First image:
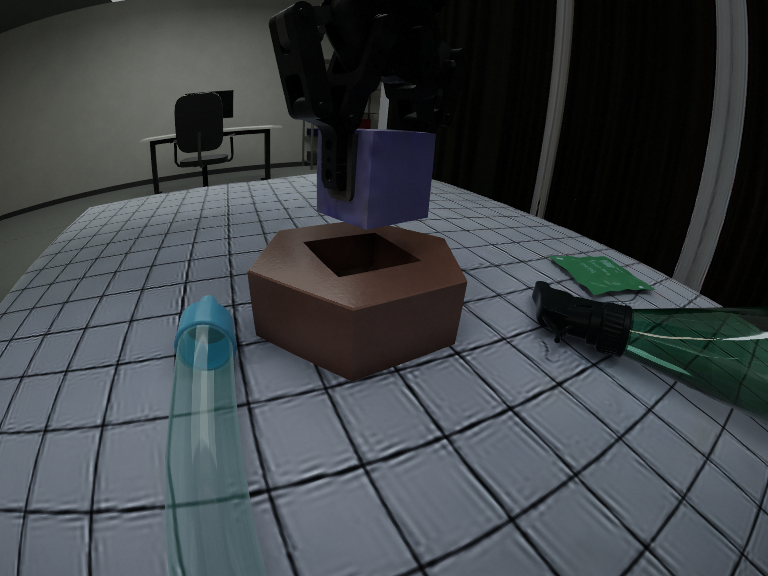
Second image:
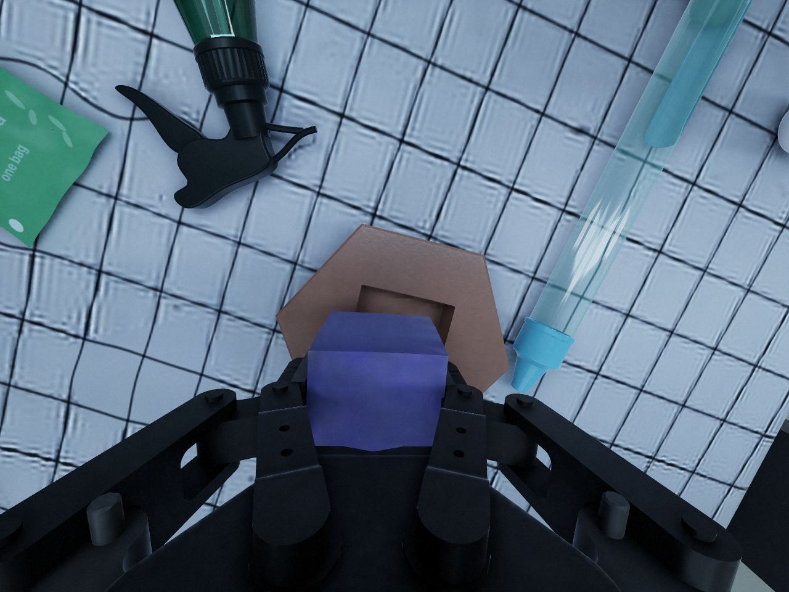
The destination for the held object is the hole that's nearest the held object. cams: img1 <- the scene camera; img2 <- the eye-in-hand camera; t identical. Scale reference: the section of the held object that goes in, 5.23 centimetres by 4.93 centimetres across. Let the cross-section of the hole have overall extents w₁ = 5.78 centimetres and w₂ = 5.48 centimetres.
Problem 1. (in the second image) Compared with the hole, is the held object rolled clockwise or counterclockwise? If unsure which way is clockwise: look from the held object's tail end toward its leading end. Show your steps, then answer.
Across its leading end, its midline runs from (329, 359) to (425, 363)
Matched to the hole, that would run from (330, 351) to (423, 371)
So it's rolled about 10° counterclockwise
Answer: Counterclockwise
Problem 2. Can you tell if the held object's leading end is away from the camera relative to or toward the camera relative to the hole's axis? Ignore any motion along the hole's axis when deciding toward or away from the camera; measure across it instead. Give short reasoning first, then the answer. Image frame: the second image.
The second image: leading end at (377, 361), hole at (397, 343)
The first image: leading end at (371, 214), hole at (359, 250)
Let g be the gap along the axis, d the offset away from the second image's camera, and s the offset to the right in the second image
s ≈ -11.4 mm
In the second image it looks 7.3 mm out along the axis: 0.33 g + 0.94 d + 0.08 s = 7.3
In the first image it looks 23.3 mm out along the axis: 0.93 g + 0.25 d - 0.28 s = 23.3
Solving: g = 21.3 mm, d = 1.3 mm
Answer: Away
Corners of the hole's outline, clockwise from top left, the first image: (302, 242), (374, 231), (422, 261), (338, 277)
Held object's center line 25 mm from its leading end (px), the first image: (372, 174)
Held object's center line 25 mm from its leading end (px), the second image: (378, 385)
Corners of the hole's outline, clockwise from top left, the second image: (361, 283), (456, 306), (429, 397), (339, 378)
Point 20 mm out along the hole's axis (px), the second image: (399, 355)
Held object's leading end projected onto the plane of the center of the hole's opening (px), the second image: (377, 347)
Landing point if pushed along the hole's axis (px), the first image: (369, 245)
